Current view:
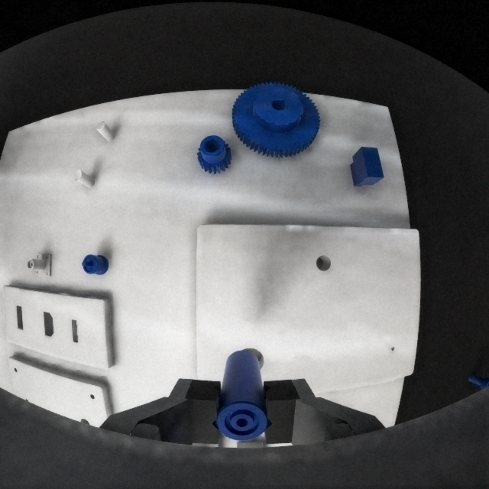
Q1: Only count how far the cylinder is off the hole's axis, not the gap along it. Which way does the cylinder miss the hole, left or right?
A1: left
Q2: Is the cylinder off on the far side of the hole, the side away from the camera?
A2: No
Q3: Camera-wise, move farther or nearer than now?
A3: Farther
